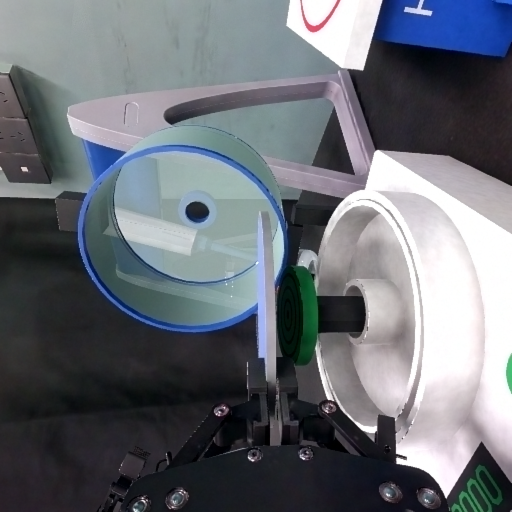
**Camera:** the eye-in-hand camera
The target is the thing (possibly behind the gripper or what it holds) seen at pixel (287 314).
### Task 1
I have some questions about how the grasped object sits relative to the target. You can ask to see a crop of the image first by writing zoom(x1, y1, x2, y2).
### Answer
zoom(160, 180, 450, 470)
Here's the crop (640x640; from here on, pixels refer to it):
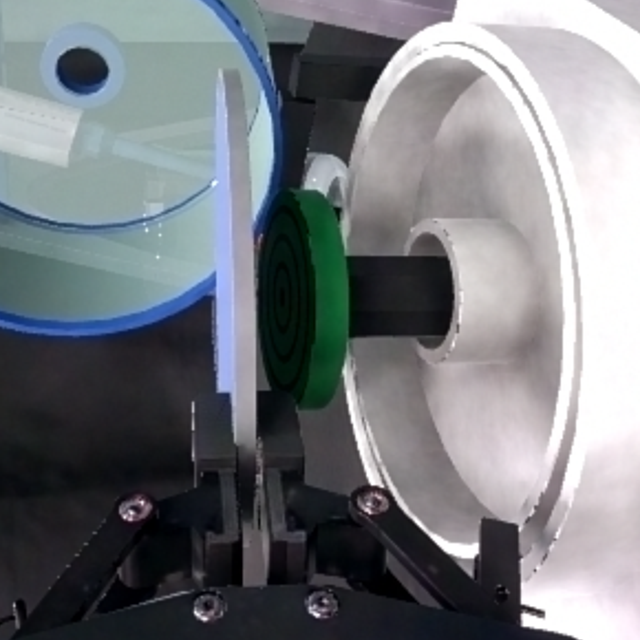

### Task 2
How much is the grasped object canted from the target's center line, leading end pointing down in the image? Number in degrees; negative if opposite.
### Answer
-1

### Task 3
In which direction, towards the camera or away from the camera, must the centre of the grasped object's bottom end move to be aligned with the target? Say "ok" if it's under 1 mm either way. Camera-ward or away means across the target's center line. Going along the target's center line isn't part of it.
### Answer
away

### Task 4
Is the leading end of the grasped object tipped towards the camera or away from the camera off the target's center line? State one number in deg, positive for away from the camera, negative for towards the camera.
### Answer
-9

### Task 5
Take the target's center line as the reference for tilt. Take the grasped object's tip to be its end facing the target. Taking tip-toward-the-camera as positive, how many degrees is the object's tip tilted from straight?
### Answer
9 degrees
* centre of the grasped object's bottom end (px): (239, 297)
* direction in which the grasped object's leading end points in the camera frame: [1.00, -0.01, 0.02]
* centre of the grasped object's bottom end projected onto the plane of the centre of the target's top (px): (286, 297)
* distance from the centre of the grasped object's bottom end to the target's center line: 4.1 mm
